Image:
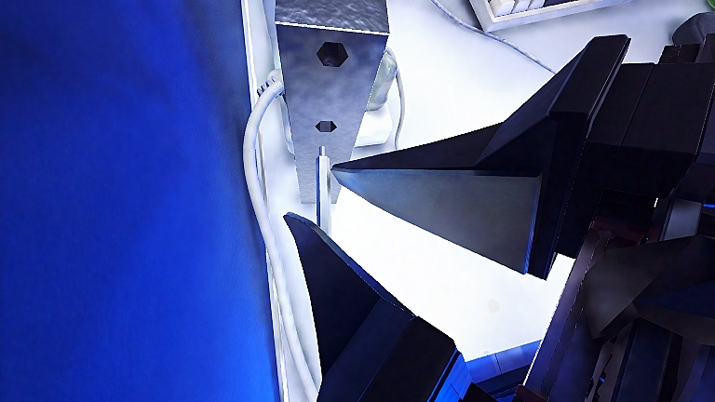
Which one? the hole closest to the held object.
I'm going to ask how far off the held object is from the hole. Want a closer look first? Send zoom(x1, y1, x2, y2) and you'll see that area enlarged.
zoom(260, 80, 420, 240)
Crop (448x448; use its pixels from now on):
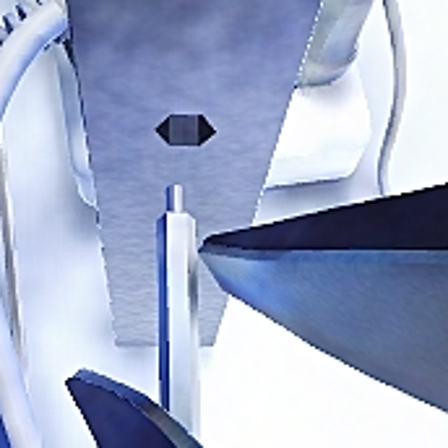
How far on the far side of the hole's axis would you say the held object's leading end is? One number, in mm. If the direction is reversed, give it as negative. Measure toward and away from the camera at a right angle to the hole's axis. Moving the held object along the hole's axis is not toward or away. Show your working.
Leading end at (175, 188), hole at (185, 131)
Gap along the axis ≈ 11.0 mm
Pushed straight in, it lands at (174, 123)
Its miss has a component of 7.9 px closer to the camera
Scale that way ≈ 3.63 px/mm
Offset = 7.9 / 3.63 = 2.2 mm
=> -2.2
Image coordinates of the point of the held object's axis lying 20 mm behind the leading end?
(178, 317)
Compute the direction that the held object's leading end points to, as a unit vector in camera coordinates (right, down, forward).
[-0.06, -0.95, 0.30]
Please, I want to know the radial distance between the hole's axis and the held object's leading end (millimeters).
2.8
